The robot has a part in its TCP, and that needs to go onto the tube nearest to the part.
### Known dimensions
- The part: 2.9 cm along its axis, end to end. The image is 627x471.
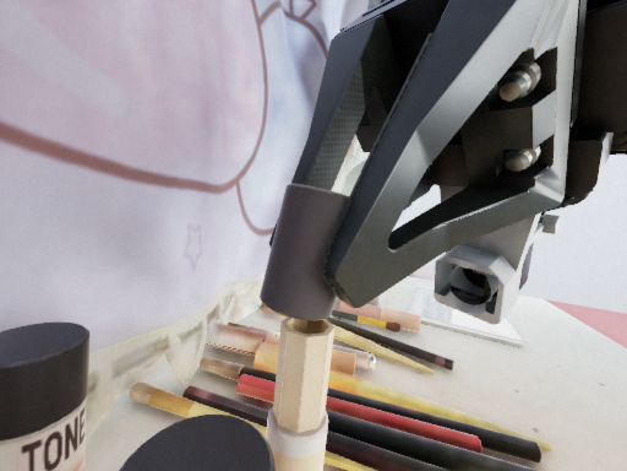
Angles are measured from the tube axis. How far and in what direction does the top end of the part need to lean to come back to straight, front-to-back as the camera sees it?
2° toward the camera
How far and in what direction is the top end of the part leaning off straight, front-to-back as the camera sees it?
2° away from the camera
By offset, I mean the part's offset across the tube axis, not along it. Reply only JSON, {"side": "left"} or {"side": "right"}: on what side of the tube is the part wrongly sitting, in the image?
{"side": "left"}
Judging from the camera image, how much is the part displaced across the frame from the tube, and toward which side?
3.8 mm toward the left
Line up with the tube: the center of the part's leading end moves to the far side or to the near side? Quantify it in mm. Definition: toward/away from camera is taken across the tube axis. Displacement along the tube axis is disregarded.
far side, 3.4 mm
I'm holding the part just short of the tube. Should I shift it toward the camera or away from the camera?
I should shift it away from the camera.
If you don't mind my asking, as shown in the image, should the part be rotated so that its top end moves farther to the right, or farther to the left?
Its top end should move 8° farther to the left.
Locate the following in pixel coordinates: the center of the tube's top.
[308, 324]
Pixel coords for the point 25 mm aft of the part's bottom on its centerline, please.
[319, 208]
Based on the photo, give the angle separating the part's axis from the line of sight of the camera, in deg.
71°
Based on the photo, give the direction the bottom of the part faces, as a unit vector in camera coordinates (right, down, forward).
[-0.24, 0.97, 0.07]
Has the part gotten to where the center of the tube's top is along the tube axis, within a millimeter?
no
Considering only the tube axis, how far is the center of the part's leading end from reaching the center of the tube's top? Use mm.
6.1 mm
